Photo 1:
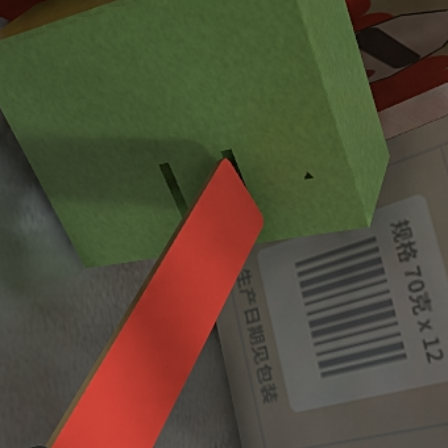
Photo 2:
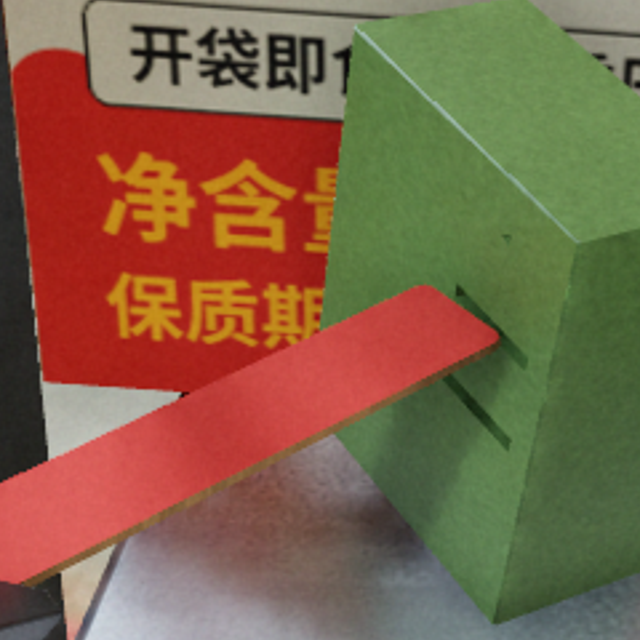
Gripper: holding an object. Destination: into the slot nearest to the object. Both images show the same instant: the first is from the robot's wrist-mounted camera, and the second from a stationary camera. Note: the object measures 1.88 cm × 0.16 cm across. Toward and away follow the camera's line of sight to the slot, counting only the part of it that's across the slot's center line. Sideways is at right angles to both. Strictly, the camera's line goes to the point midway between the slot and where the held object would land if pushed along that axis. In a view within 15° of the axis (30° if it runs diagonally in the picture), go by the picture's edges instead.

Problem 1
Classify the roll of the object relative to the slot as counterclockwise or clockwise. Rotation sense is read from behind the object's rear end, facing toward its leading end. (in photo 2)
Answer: Counterclockwise

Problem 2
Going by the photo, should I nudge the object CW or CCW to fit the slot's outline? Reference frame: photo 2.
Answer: Nudge it 6° CW.

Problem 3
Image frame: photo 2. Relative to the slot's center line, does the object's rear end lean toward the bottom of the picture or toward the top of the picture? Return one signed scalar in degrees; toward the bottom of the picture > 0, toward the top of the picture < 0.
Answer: 10

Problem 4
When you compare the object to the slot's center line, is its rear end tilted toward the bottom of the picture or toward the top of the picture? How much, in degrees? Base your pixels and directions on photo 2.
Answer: Down, 10 degrees

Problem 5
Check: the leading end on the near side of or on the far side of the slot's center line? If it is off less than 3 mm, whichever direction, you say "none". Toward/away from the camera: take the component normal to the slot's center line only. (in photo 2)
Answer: none

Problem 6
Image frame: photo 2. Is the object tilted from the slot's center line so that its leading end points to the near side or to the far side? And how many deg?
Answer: 0 degrees
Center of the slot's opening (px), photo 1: [241, 188]
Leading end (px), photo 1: [243, 189]
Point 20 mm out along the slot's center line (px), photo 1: [214, 237]
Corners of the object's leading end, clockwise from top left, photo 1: [220, 156], [226, 155], [265, 220], [259, 221]
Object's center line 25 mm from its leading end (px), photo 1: [200, 266]
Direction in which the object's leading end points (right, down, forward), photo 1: [0.39, -0.68, 0.63]
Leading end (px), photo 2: [464, 313]
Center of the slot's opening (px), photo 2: [490, 327]
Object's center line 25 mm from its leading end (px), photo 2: [330, 379]
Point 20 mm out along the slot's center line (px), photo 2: [378, 357]
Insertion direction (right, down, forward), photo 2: [0.81, -0.29, 0.50]
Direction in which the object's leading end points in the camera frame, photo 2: [0.76, -0.44, 0.48]
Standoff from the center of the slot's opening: 4.1 mm
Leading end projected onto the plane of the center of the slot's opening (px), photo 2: [486, 307]
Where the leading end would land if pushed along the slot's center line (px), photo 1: [248, 179]
